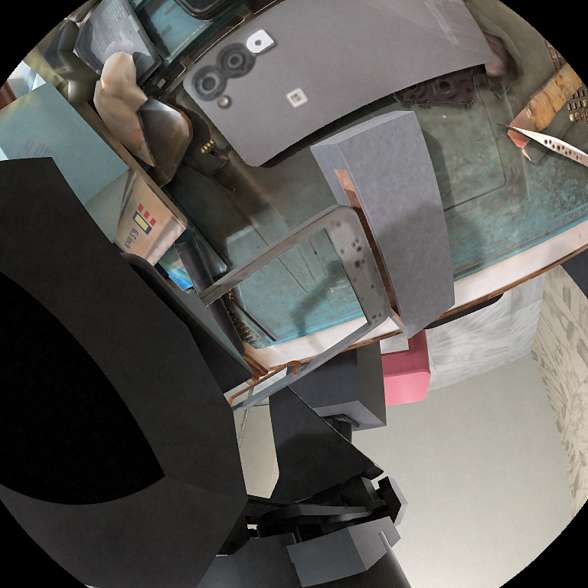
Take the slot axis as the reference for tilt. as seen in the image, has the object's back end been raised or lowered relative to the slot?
it's been lowered.
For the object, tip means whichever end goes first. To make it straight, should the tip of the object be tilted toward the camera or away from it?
The tip should be tilted 3° toward the camera.
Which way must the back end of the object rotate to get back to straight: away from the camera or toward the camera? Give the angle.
Away from the camera, 3°
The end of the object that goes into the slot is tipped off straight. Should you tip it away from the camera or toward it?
toward
